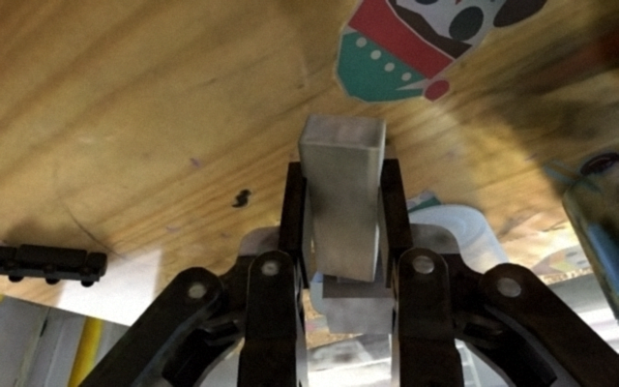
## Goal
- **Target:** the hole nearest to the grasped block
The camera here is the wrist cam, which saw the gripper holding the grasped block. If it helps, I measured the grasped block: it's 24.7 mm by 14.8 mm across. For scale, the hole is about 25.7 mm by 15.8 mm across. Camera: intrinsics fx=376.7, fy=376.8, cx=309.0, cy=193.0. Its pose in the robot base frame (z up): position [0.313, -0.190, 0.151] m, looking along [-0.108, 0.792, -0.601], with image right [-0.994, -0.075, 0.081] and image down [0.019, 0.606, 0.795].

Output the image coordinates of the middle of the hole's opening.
(365, 266)
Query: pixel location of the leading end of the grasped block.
(347, 263)
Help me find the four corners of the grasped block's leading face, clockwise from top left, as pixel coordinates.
(324, 246), (377, 254), (373, 283), (317, 273)
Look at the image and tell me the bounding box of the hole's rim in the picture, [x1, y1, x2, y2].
[336, 250, 395, 282]
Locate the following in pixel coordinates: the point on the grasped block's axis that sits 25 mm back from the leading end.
(346, 230)
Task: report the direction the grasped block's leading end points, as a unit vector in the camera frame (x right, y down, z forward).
[0.10, 0.67, 0.74]
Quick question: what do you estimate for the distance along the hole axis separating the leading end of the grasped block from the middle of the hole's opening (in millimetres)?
4.1
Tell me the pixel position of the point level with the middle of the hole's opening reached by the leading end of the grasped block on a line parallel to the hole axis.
(348, 267)
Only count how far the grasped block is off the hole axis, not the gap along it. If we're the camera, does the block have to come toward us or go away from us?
away from us
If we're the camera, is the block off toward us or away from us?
toward us
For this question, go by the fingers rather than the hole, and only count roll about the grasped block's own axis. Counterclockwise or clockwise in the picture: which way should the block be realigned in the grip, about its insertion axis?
counterclockwise
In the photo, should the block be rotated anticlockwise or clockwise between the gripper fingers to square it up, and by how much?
It should be rotated 11° anticlockwise between the fingers.
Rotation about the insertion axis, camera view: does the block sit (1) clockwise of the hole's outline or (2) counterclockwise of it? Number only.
1
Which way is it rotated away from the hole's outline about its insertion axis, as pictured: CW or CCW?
CW
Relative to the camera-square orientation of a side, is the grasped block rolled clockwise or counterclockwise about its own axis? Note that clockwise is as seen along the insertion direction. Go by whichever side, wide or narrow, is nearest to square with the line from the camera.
clockwise
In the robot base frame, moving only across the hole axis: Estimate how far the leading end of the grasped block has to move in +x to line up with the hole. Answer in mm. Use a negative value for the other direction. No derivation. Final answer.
-7.7
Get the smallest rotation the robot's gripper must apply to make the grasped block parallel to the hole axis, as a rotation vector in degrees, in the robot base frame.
[-6, -1, 1]
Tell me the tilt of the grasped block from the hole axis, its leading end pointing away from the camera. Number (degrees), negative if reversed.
-6
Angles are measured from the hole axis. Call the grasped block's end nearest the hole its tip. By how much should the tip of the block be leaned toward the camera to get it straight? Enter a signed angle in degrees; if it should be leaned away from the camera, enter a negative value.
-6°
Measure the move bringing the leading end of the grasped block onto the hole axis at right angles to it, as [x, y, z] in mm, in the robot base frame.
[-7.7, -1.4, 0.3]
